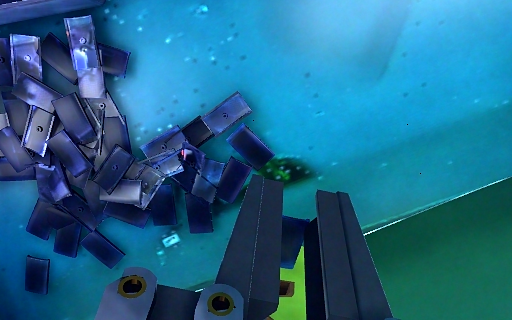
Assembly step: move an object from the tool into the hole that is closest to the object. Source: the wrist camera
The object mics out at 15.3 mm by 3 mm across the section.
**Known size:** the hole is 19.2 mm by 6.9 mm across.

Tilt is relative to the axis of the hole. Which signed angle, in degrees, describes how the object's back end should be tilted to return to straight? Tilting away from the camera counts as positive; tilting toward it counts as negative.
-13°
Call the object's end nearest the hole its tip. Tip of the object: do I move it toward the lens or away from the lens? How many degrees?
Away from the lens, 13°
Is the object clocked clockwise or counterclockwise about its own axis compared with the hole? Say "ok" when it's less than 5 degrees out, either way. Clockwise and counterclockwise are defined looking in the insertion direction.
ok
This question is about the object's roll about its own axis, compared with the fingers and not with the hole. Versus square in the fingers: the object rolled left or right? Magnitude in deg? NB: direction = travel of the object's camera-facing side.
0 degrees
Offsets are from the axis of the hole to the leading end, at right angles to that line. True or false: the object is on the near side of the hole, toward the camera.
False
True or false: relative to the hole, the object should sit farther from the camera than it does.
False
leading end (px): (275, 265)
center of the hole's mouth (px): (268, 286)
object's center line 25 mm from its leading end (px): (289, 222)
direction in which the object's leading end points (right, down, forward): [-0.19, 0.84, 0.51]
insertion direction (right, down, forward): [-0.11, 0.73, 0.68]
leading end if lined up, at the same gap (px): (272, 273)
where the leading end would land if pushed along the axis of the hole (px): (272, 278)
